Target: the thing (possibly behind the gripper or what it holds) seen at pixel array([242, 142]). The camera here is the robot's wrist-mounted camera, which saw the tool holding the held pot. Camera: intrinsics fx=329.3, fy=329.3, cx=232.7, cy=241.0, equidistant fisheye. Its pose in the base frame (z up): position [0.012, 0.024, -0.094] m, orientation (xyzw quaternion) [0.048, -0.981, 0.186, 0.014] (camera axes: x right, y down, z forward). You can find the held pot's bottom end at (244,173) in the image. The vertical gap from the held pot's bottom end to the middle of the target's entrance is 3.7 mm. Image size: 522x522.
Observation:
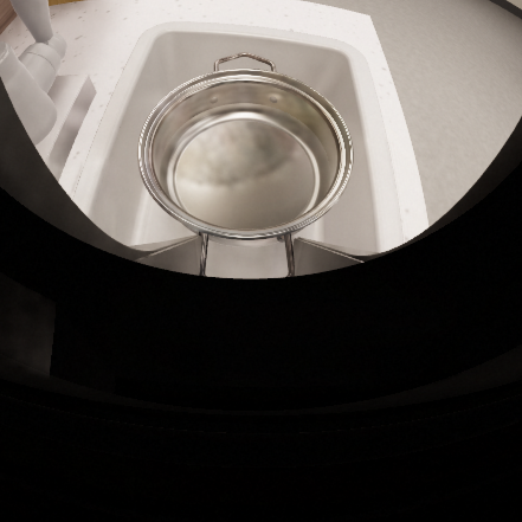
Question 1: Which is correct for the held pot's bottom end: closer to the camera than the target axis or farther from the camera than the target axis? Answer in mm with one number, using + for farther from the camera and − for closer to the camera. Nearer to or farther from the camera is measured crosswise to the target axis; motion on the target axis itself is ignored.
-23

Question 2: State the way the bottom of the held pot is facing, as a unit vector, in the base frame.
[-0.06, -0.01, -1.00]

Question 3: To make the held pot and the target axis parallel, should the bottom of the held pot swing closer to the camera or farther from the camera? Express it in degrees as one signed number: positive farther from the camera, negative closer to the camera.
-0.4

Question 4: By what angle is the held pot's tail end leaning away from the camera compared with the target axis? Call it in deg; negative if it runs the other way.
-0.4

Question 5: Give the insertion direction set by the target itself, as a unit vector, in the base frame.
[0.00, 0.00, -1.00]

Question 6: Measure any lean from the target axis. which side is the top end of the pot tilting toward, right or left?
left

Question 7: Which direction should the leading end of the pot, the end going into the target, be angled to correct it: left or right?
left

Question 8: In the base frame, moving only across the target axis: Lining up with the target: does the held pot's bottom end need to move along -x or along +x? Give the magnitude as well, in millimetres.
+x, 3 mm

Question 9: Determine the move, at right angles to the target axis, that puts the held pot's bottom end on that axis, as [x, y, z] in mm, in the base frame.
[2.7, -23.5, 0.0]
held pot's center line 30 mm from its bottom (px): (245,137)
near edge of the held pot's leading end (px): (236,245)
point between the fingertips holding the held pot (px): (244,245)
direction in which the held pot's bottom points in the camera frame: [0.02, 0.36, 0.93]
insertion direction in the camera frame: [-0.04, 0.36, 0.93]
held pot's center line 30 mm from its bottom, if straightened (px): (249,137)
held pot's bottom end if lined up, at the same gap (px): (243,138)
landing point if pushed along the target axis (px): (244,176)
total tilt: 3.5°
